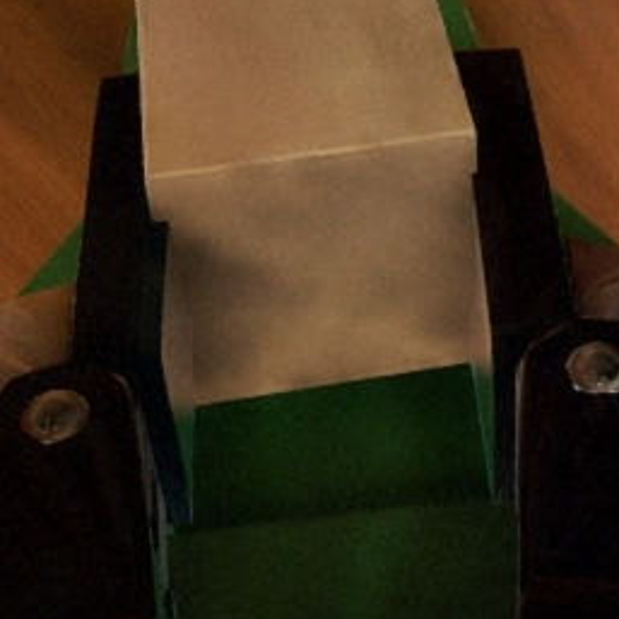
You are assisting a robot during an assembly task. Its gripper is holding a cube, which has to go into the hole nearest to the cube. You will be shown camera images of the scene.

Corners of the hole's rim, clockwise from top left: [163, 273], [459, 241], [501, 496], [155, 536]

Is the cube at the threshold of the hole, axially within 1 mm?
No
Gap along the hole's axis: 10.4 mm
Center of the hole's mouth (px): [320, 376]
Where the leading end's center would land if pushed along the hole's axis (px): [325, 347]
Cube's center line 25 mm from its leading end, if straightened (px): [294, 84]

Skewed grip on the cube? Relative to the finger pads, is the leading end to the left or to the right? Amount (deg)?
0°
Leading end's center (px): [317, 276]

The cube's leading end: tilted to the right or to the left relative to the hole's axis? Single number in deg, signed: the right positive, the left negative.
-1

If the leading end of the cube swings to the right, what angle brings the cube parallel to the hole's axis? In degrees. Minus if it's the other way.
1

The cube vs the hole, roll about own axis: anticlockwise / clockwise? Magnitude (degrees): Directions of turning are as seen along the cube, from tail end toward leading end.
Anticlockwise, 4°

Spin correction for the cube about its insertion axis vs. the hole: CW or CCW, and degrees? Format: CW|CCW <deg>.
CW 4

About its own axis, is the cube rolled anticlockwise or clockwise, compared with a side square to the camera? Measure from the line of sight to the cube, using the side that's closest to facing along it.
Anticlockwise

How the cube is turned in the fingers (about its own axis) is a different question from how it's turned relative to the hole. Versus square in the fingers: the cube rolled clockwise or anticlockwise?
Anticlockwise
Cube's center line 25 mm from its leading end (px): [296, 81]

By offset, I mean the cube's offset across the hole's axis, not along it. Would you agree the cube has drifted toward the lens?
No

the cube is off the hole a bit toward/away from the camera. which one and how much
away, 3.8 mm
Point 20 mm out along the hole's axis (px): [302, 235]
